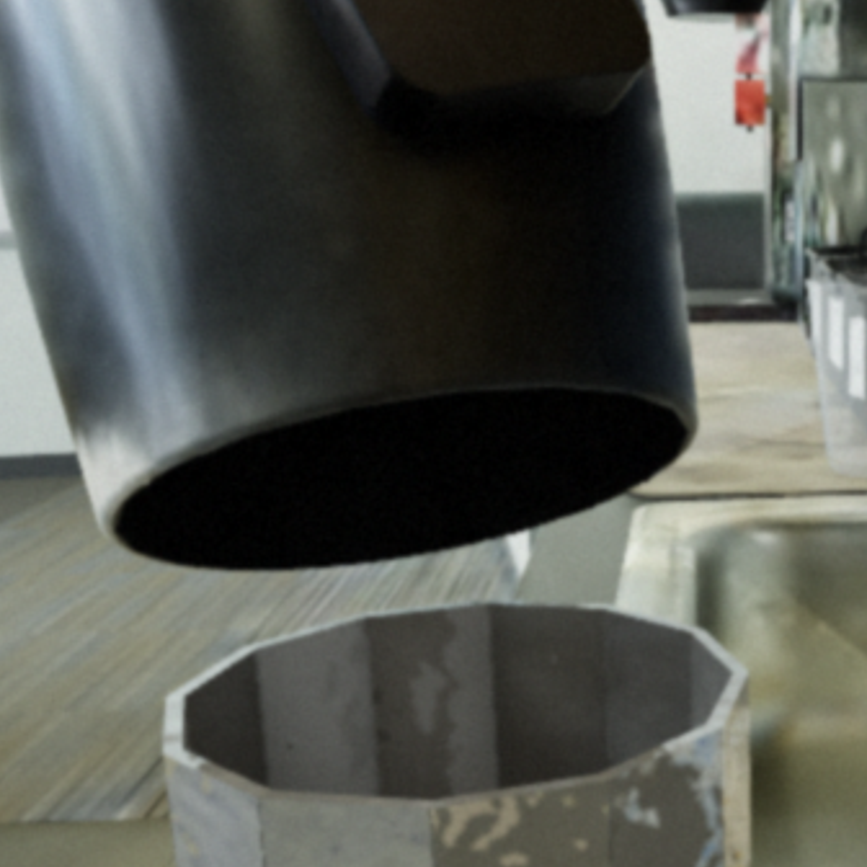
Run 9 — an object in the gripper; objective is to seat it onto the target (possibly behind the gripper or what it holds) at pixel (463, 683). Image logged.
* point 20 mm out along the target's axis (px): (449, 458)
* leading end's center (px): (419, 493)
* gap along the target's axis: 0.016 m
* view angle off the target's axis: 70°
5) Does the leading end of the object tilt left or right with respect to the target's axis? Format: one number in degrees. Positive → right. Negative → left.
+7
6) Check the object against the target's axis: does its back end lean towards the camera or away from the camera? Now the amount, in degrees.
away, 28°
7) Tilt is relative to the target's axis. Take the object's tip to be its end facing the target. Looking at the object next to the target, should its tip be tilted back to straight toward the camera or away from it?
Its tip should be tilted back away from the camera.
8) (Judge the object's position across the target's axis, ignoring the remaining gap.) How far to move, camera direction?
4 mm toward the camera.
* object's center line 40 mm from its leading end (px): (339, 80)
